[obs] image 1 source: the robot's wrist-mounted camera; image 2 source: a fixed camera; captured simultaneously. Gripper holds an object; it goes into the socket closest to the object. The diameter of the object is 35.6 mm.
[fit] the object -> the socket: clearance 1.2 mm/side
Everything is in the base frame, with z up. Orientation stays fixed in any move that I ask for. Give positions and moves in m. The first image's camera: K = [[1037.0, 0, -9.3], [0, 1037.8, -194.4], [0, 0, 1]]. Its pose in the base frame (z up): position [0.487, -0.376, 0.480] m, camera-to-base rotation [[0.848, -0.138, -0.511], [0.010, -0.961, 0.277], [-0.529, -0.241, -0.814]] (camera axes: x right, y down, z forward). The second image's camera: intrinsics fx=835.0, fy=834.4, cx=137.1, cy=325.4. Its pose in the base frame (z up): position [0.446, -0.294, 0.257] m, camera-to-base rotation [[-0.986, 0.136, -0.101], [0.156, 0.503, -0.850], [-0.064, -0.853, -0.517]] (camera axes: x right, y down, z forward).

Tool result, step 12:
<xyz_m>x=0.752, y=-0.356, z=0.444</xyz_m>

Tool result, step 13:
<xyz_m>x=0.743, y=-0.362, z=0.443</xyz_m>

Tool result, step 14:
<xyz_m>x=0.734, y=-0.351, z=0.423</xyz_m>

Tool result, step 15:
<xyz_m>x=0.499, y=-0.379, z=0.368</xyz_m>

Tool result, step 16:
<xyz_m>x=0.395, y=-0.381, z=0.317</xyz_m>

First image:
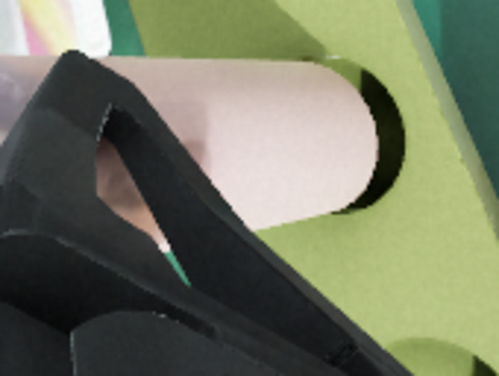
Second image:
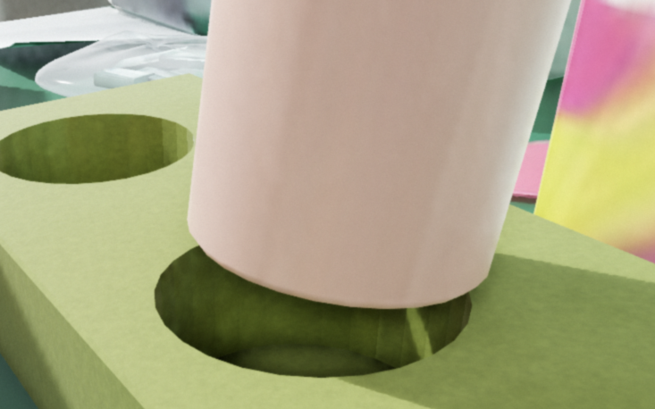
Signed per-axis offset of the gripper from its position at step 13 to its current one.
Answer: x=-0.348, y=-0.019, z=-0.126
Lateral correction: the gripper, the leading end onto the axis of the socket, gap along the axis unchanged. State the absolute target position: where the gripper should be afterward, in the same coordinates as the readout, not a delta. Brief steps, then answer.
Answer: Now at x=0.395, y=-0.381, z=0.317
Move by x=0.003, y=0.001, z=0.000
x: 0.395 + 0.003 = 0.398
y: -0.381 + 0.001 = -0.380
z: 0.317 + 0.000 = 0.317
Final answer: x=0.398, y=-0.380, z=0.317
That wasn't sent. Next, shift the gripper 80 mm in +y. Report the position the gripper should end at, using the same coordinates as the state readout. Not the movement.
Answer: x=0.395, y=-0.301, z=0.317
